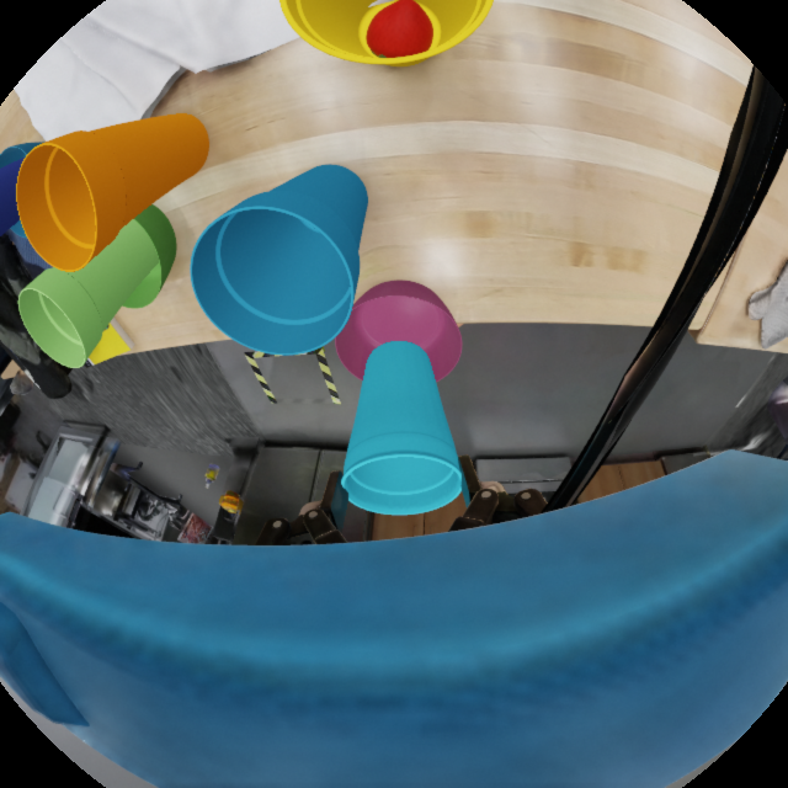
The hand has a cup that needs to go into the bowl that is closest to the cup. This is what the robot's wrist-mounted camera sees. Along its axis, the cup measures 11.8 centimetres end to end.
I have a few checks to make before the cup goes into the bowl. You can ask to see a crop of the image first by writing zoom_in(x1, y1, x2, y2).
zoom_in(270, 230, 670, 630)
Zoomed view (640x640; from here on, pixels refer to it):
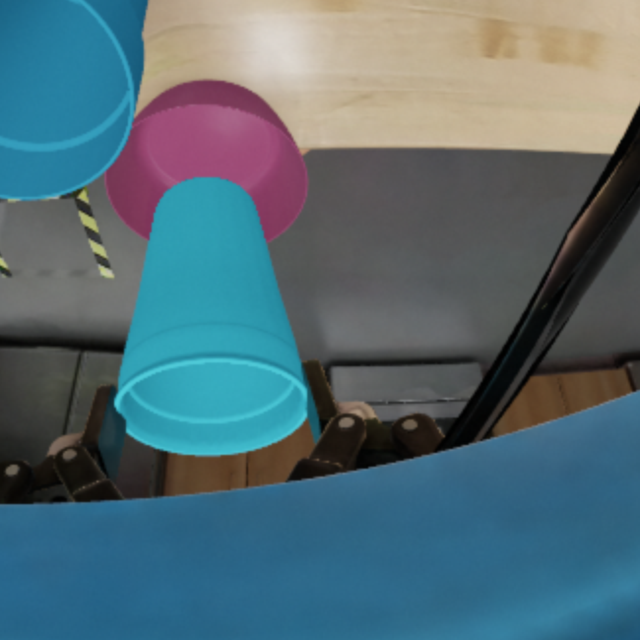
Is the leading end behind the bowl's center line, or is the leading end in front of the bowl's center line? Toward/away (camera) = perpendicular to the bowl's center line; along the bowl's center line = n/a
in front
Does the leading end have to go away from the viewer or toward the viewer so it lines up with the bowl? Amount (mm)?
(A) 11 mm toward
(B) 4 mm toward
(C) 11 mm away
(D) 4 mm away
C
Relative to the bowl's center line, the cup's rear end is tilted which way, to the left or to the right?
right
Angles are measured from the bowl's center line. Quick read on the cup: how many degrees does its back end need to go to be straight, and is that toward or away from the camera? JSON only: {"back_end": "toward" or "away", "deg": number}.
{"back_end": "away", "deg": 5}
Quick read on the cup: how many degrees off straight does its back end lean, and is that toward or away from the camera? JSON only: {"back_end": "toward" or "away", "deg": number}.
{"back_end": "toward", "deg": 5}
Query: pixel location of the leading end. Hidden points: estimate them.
x=206, y=215
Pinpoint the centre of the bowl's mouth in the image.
x=205, y=189
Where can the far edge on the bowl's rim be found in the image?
x=200, y=255
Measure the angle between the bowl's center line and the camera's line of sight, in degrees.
42 degrees
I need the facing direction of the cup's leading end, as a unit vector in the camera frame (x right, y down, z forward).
[-0.01, -0.70, 0.71]
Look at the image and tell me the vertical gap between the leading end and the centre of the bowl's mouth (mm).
34 mm
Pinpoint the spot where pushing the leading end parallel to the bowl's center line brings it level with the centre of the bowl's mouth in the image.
x=209, y=174
